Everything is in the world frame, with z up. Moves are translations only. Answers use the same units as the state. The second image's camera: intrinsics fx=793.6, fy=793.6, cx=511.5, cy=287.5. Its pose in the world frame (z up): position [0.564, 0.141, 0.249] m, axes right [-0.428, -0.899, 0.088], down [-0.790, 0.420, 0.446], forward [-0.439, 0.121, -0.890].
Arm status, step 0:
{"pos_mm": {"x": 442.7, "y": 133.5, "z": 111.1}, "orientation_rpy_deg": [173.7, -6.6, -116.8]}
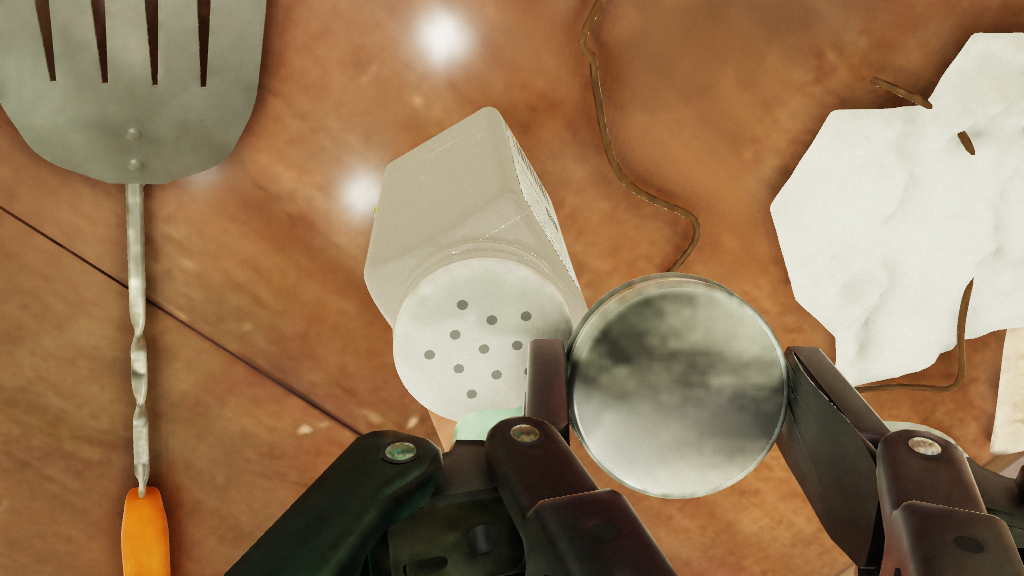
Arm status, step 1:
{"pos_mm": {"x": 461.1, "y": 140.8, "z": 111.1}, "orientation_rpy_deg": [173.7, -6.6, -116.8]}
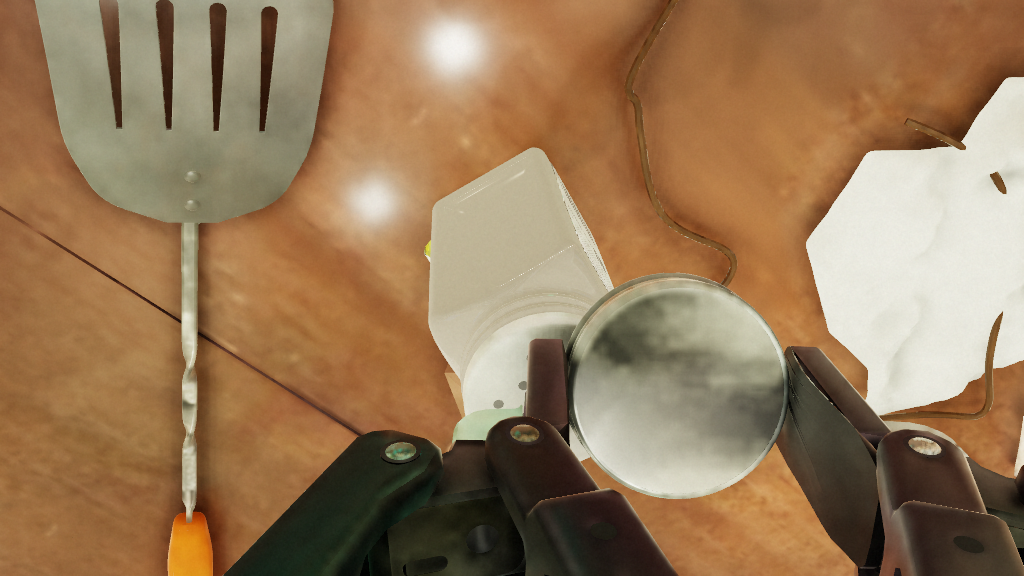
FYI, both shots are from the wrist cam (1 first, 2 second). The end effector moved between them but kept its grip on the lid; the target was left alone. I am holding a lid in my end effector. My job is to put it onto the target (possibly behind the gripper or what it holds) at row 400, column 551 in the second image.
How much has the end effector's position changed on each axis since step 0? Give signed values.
{"x": 18.4, "y": 7.3, "z": 0.0}

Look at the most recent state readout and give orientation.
[173.7, -6.6, -116.8]
